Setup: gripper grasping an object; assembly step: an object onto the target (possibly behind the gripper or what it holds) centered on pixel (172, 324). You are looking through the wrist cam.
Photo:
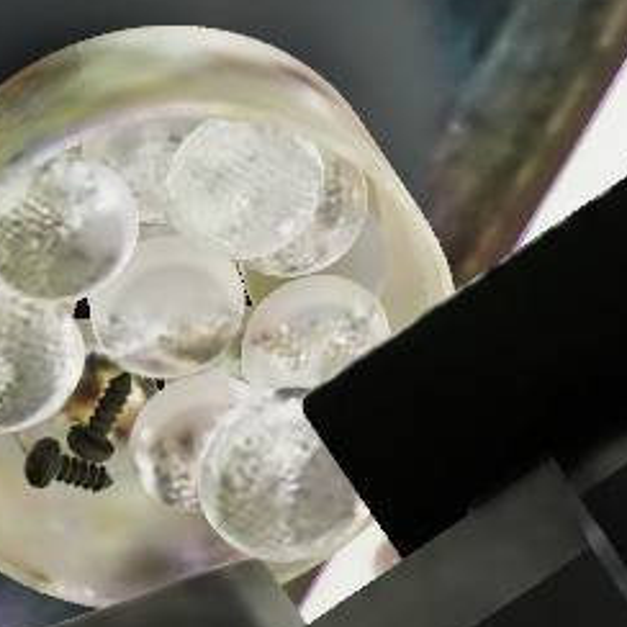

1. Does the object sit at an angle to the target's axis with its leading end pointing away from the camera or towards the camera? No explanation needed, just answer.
away
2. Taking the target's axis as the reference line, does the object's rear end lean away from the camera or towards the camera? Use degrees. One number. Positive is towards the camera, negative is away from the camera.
+6
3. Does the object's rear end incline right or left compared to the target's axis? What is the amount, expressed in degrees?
1 degree left
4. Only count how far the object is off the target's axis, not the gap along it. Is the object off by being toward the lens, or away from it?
Toward the lens, 2 mm.
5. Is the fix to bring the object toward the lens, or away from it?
Away from the lens, 2 mm.
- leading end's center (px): [288, 468]
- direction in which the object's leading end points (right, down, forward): [-0.14, -0.20, 0.97]
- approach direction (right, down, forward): [-0.19, -0.29, 0.94]
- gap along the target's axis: 32 mm
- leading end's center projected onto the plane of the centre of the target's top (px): [232, 285]
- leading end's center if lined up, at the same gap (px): [218, 513]
